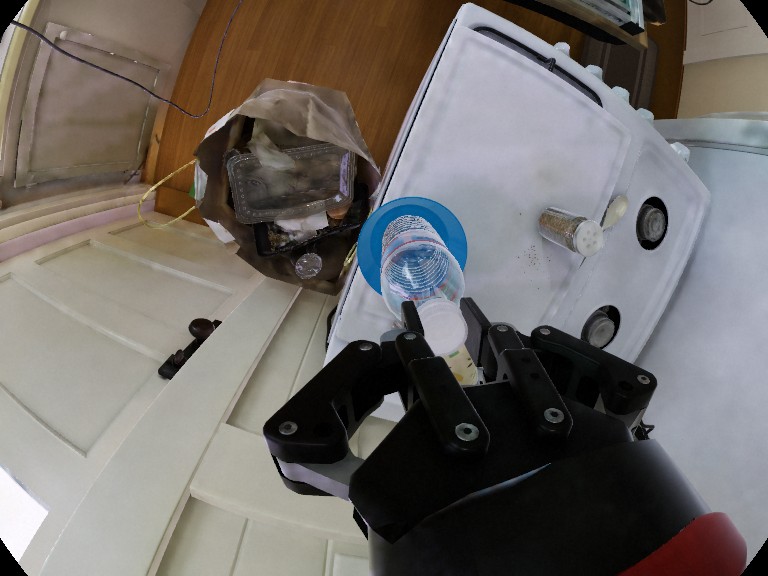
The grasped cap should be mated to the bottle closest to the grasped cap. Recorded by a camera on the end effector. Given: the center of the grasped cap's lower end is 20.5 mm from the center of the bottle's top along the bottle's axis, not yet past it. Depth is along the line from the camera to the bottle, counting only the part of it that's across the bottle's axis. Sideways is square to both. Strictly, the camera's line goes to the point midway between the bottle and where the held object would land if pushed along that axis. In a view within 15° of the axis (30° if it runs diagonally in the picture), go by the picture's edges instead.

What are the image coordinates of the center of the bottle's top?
(432, 314)
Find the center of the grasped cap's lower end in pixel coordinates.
(437, 322)
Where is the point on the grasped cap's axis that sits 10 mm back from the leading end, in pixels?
(441, 331)
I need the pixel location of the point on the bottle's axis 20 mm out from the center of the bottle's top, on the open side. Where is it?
(437, 330)
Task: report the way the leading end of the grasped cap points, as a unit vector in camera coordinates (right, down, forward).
[-0.04, -0.36, 0.93]
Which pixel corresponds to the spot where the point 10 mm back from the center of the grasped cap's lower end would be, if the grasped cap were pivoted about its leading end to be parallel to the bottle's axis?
(440, 331)
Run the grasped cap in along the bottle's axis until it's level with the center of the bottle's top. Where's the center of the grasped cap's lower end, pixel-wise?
(431, 306)
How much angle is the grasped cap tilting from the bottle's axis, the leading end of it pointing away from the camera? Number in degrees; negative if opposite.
0
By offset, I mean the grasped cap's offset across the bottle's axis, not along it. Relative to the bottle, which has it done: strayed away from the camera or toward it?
toward
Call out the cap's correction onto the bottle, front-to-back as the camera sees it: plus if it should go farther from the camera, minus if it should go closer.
+5 mm
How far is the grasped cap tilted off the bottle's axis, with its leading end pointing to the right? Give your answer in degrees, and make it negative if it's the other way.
-2
